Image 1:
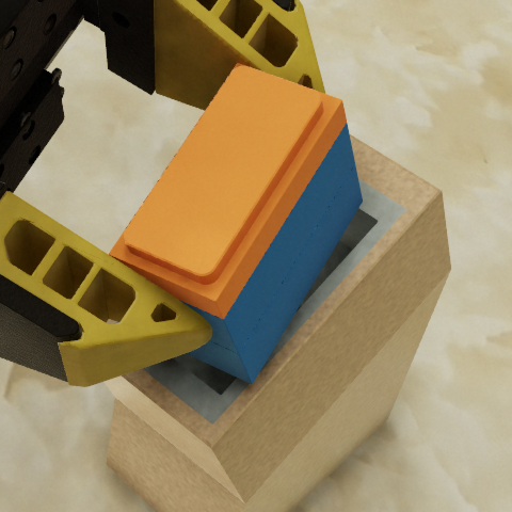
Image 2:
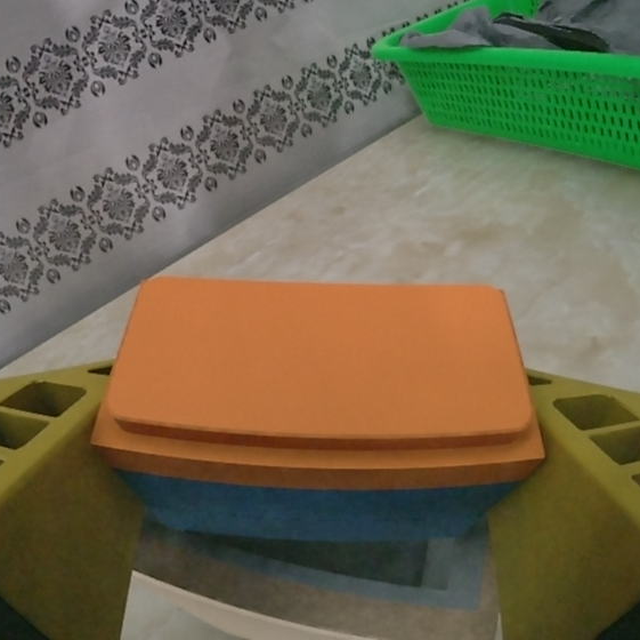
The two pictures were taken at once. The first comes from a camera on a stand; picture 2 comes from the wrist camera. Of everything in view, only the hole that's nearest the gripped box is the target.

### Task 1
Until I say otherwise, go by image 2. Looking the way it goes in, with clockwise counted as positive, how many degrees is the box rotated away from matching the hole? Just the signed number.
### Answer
-12
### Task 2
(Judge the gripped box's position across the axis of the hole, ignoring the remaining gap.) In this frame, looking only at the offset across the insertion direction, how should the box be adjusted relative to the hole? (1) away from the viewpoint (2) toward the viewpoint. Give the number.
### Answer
2
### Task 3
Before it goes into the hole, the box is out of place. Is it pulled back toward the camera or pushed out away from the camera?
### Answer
Pushed out
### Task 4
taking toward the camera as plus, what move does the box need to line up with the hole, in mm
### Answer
+3 mm
